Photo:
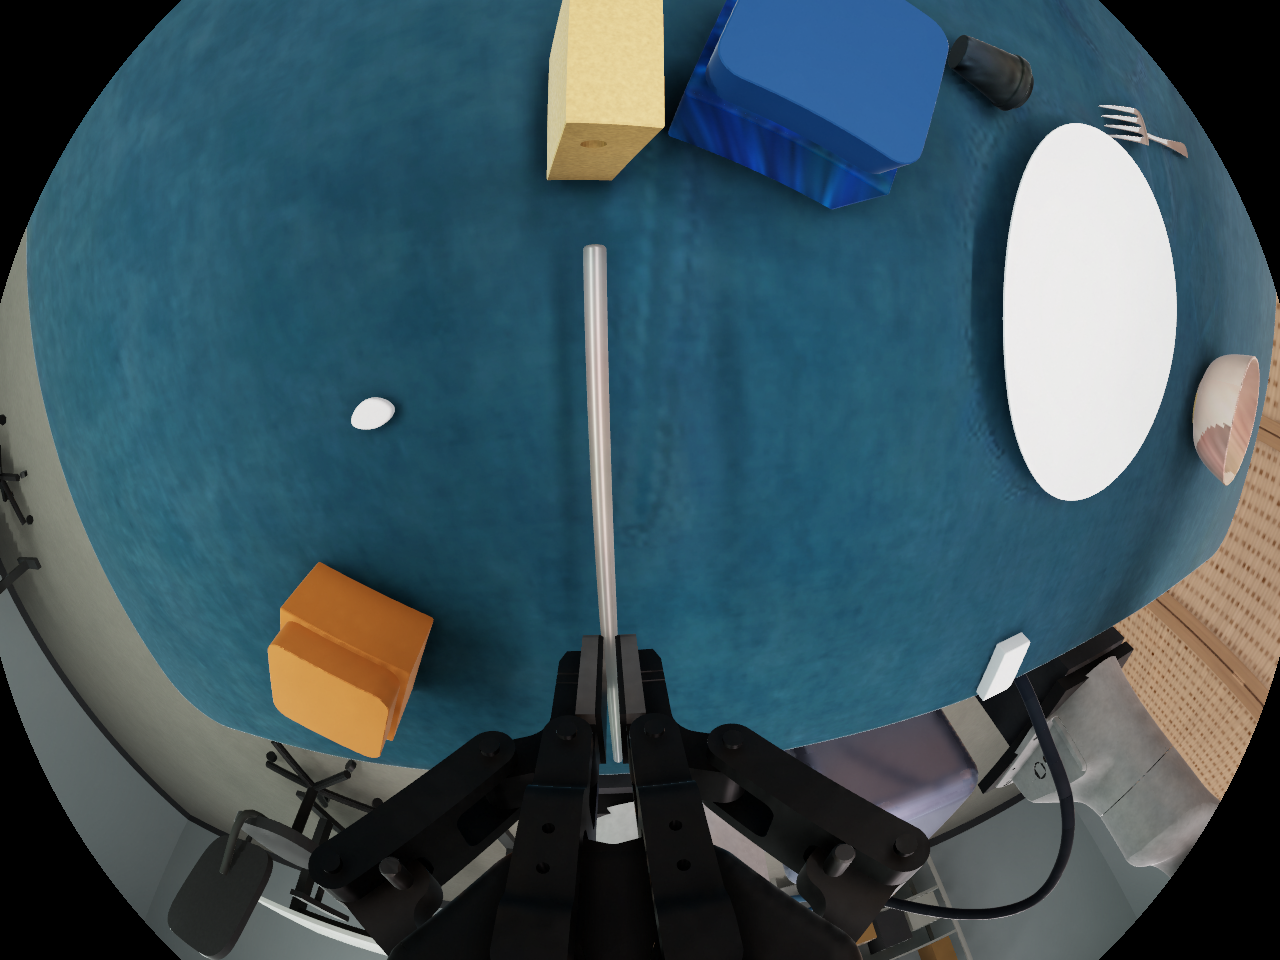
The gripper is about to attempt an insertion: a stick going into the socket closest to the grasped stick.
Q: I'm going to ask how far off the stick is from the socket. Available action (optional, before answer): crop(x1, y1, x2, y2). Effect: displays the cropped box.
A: crop(460, 110, 740, 390)
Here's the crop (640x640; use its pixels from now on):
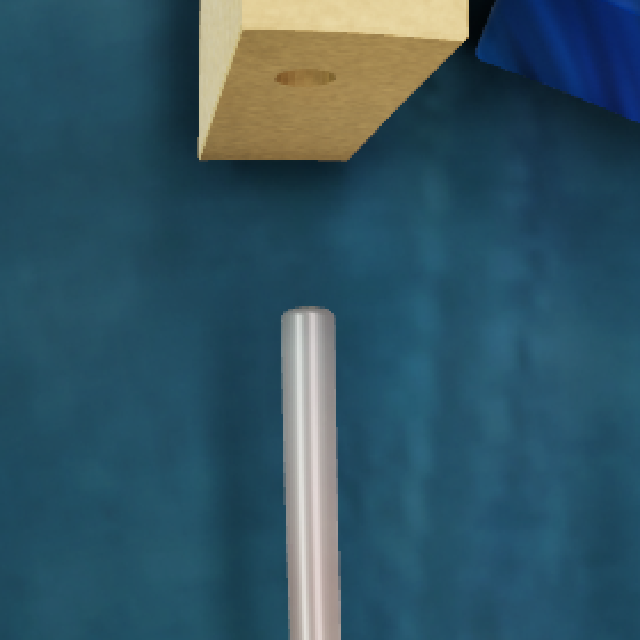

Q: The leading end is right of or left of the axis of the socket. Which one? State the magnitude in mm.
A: 0 mm

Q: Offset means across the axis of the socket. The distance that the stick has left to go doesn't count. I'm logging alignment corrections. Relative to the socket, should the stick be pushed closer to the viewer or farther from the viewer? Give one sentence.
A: It should be pushed closer to the viewer.

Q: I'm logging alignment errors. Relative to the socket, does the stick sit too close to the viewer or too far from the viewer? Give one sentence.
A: It sits too far from the viewer.

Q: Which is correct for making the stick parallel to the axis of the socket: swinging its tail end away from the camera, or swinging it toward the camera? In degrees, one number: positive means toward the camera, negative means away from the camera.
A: -7

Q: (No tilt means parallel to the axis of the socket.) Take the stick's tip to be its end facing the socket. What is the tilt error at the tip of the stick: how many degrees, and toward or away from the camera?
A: 7° away from the camera

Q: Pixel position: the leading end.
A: (307, 310)

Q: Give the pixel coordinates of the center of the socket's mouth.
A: (305, 78)

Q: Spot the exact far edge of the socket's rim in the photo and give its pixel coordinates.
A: (305, 86)

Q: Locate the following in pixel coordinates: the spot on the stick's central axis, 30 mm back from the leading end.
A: (313, 573)

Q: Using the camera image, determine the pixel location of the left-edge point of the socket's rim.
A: (274, 78)

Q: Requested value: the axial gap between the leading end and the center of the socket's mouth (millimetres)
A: 27 mm

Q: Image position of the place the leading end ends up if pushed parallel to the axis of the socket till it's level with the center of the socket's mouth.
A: (307, 82)
